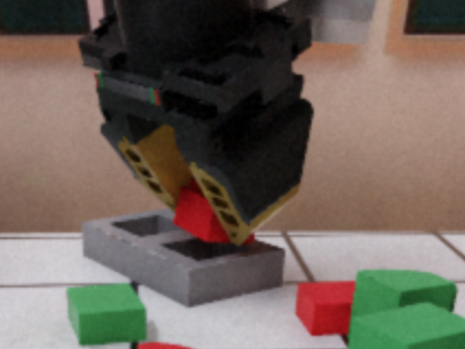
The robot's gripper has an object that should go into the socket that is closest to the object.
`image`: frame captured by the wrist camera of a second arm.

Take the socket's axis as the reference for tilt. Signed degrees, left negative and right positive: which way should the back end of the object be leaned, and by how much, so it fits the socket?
-10°
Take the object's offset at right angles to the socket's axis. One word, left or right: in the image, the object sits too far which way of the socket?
right
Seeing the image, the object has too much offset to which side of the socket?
The right
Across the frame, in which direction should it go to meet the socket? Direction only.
left
